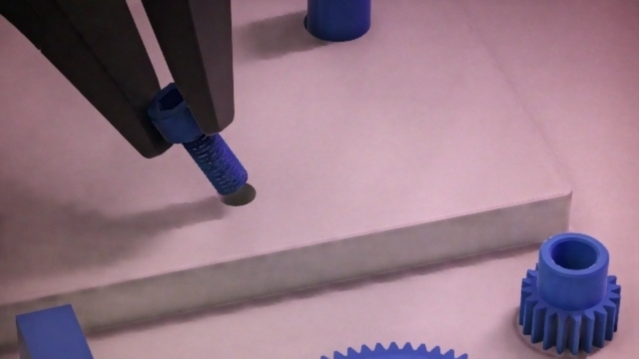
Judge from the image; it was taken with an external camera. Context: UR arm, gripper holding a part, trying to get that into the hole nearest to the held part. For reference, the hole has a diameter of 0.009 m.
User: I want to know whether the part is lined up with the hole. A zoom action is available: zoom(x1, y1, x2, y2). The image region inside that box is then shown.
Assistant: zoom(140, 70, 310, 240)
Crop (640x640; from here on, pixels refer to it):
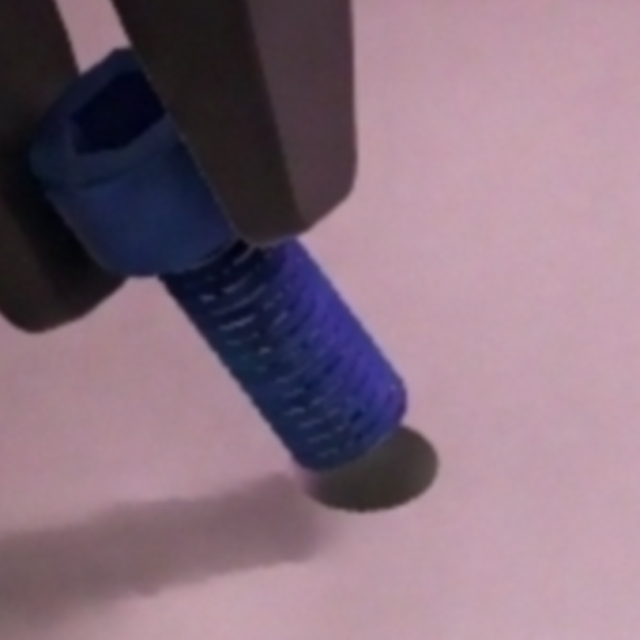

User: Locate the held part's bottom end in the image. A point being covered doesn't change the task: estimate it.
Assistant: (352, 425)

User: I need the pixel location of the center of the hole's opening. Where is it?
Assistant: (363, 463)

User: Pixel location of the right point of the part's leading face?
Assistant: (412, 400)

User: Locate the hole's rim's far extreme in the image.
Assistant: (363, 418)

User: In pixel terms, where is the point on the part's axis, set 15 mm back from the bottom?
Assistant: (233, 257)

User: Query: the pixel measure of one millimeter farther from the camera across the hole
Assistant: 10.1

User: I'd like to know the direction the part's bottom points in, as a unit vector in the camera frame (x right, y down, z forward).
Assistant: [0.46, 0.68, 0.58]

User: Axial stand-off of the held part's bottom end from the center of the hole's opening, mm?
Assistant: 5.7 mm

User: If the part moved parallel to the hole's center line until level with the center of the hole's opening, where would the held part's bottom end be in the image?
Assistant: (353, 497)

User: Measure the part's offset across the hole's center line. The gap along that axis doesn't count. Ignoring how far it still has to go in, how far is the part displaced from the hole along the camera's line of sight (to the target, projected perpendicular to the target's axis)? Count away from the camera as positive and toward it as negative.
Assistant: -3.3 mm

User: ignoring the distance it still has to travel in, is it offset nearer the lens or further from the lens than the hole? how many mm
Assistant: nearer the lens, 3.3 mm

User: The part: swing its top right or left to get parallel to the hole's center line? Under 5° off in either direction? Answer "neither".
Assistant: Right

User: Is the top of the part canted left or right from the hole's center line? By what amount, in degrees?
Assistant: 28° left
